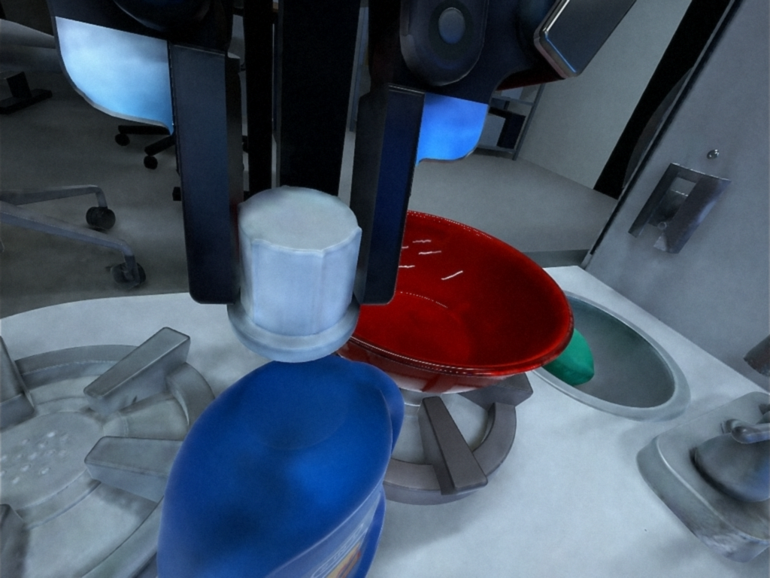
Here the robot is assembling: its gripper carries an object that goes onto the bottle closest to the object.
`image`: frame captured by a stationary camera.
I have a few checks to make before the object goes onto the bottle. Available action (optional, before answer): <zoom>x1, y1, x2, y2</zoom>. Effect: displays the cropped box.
<zoom>150, 160, 540, 550</zoom>
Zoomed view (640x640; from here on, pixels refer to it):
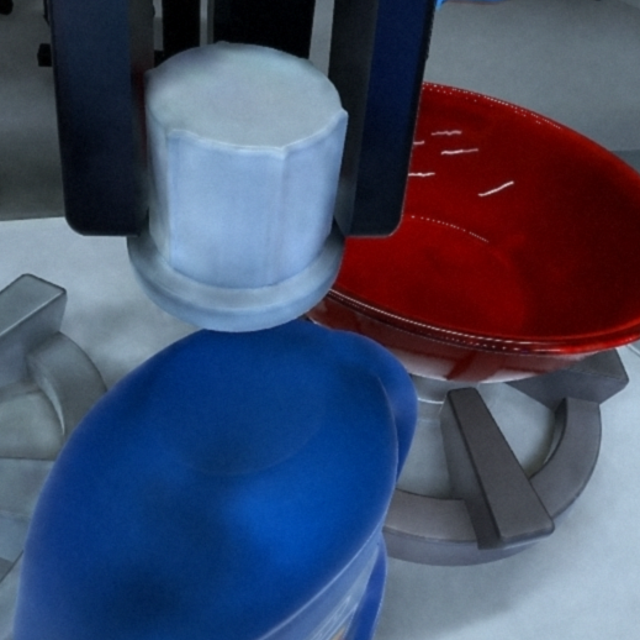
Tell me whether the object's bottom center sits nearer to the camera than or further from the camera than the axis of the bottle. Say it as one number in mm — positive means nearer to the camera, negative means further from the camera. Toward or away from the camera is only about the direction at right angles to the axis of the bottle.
-9
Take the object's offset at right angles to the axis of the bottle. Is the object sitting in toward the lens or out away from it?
out
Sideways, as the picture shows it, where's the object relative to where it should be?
Too far left
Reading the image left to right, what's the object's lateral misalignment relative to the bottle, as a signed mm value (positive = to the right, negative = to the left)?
-2 mm
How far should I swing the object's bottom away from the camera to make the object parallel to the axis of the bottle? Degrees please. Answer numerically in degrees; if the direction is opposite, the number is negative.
-10
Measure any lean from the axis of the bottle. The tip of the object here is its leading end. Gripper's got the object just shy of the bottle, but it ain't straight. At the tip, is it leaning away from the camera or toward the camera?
Away
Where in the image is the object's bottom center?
(240, 247)
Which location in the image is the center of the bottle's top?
(243, 391)
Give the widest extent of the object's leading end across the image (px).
211
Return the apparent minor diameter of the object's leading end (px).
155
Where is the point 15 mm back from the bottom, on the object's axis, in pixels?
(244, 157)
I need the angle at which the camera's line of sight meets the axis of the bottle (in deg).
38
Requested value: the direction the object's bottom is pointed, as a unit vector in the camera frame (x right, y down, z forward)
[-0.21, 0.70, 0.68]
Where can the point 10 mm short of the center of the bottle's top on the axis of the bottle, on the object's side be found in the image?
(247, 339)
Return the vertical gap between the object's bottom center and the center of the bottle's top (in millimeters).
18
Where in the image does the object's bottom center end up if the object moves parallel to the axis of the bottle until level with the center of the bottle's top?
(234, 342)
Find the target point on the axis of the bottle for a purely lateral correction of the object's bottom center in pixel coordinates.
(250, 293)
